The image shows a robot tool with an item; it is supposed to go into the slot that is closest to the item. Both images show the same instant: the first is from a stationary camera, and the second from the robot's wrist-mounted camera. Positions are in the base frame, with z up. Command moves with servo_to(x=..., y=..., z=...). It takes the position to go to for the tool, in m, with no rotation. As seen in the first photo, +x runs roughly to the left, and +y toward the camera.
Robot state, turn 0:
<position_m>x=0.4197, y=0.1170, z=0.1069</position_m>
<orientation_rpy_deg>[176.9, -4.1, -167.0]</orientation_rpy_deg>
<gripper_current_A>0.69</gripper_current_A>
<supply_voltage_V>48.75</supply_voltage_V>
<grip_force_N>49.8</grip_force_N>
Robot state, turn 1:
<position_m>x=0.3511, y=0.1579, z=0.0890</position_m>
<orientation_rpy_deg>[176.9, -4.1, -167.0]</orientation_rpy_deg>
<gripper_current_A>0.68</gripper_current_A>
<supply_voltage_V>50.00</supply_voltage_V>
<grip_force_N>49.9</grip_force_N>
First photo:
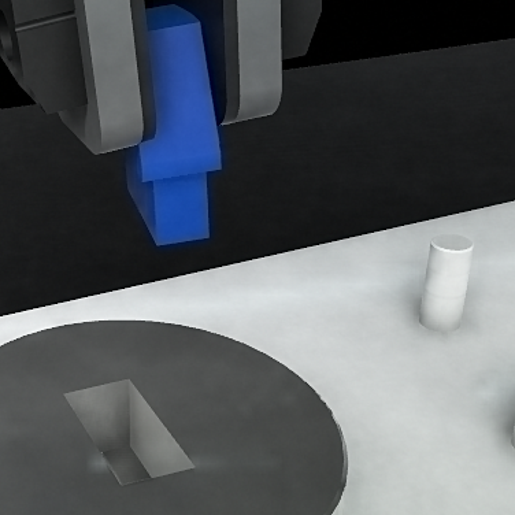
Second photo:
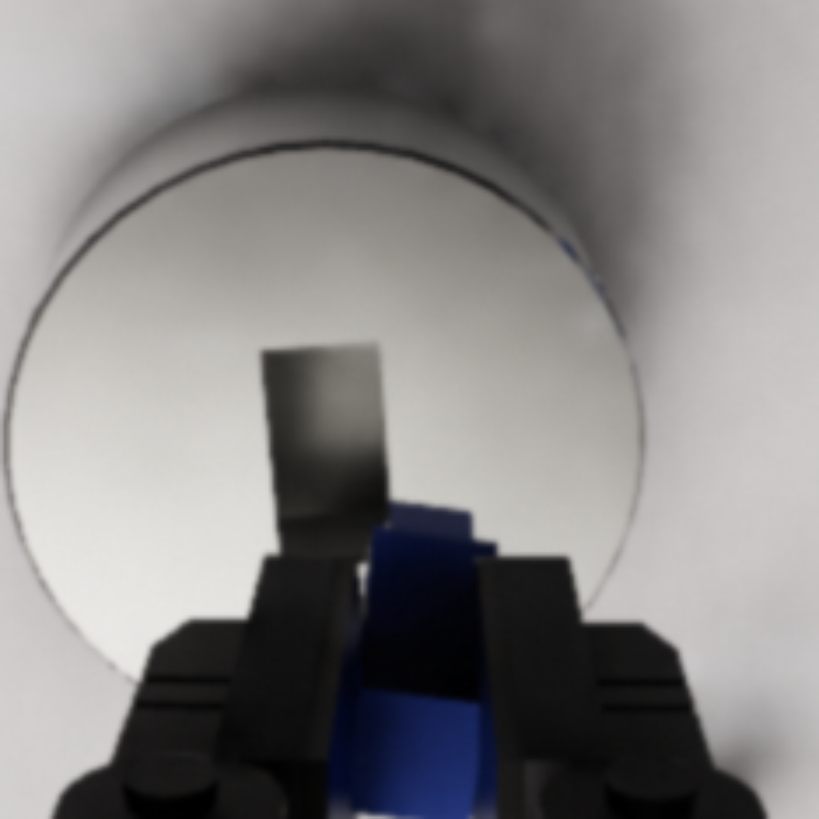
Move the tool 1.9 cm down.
servo_to(x=0.3511, y=0.1579, z=0.0700)

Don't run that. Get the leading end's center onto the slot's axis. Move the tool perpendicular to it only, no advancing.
servo_to(x=0.3568, y=0.1593, z=0.0890)
